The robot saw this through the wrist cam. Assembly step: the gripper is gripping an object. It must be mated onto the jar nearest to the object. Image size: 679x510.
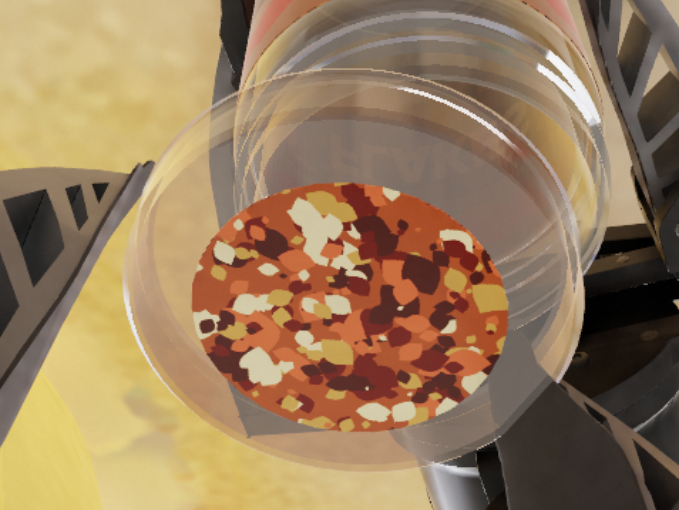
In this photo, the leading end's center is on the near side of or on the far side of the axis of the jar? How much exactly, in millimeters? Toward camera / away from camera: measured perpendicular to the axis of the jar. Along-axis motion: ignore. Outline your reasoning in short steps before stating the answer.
Leading end at (353, 265), jar at (422, 227)
Gap along the axis ≈ 10.2 mm
Pushed straight on, it lands at (353, 222)
Its miss has a component of 7.6 px to the near side
Scale that way ≈ 4.88 px/mm
Offset = 7.6 / 4.88 = 1.6 mm
Final answer: near side, 1.6 mm
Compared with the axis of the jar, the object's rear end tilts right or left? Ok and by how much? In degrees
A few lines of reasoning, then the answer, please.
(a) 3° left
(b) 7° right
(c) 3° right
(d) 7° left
Leading end at (353, 265)
10 mm back along its center line: (348, 307)
If it were straight, that would be at (352, 313)
The difference has a component of 4.2 px left
At about 7.09 px/mm, that's 4.2 / 7.09 = 0.6 mm
Its rear end leans asin(0.6 / 10) = 3° that way, so its leading end points right
Final answer: a
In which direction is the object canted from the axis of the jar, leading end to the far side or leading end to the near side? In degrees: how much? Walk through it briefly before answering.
If it were straight, the object would be seen about 42° from end-on
It's seen about 37° from end-on
Its rear end leans 42 - 37 = 5° to the near side, so its leading end points to the far side
Final answer: far side, 5°
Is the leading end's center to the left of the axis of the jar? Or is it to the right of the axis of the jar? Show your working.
Leading end at (353, 265), jar at (422, 227)
Gap along the axis ≈ 10.2 mm
Pushed straight on, it lands at (353, 222)
Its miss has a component of 68.6 px left
Scale that way ≈ 6.36 px/mm
Offset = 68.6 / 6.36 = 10.8 mm
Final answer: left
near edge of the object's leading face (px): (342, 63)
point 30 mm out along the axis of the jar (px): (433, 371)
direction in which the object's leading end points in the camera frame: [0.11, -0.52, 0.85]
